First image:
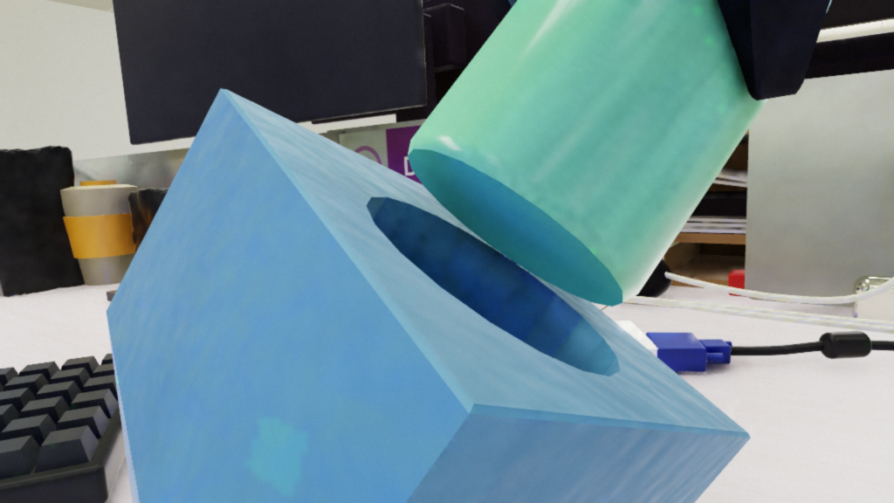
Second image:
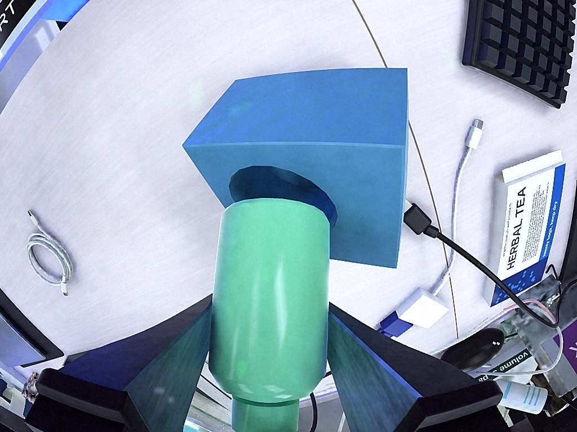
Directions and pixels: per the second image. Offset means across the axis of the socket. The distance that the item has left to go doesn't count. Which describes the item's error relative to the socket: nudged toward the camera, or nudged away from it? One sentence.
It's nudged toward the camera.
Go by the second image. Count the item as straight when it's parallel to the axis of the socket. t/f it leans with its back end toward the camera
false
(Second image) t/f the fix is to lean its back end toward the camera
true
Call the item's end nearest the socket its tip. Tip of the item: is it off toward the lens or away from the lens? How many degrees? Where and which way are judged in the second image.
Toward the lens, 8°
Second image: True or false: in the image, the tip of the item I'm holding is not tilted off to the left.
False
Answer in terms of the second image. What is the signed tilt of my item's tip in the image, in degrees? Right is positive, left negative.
-18°
